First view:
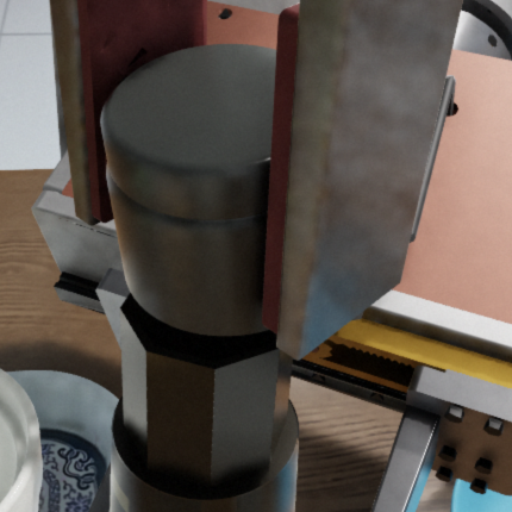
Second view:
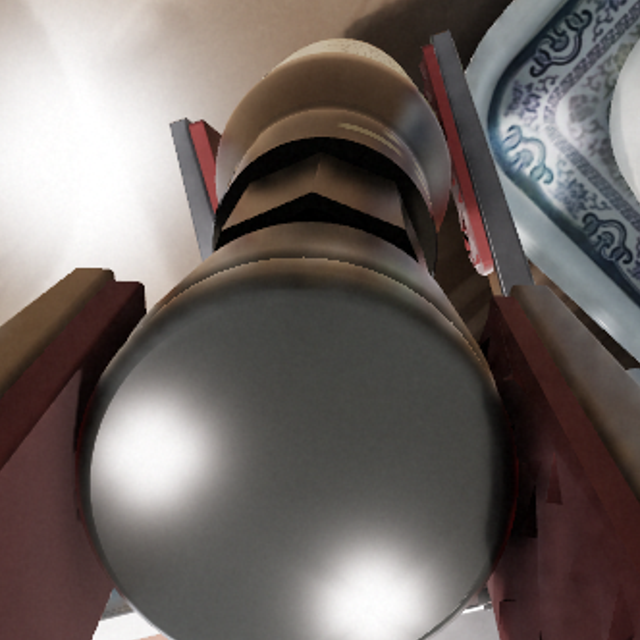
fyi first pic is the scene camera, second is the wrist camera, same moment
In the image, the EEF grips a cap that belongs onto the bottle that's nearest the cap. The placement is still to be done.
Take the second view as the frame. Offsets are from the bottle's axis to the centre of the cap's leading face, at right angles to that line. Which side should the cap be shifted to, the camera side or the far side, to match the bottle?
The camera side, 4 mm.
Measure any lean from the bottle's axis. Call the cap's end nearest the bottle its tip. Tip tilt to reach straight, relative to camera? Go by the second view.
8.0° toward the camera.
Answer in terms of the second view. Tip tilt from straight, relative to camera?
8.0° away from the camera.
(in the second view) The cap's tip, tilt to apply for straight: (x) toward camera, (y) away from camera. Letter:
x
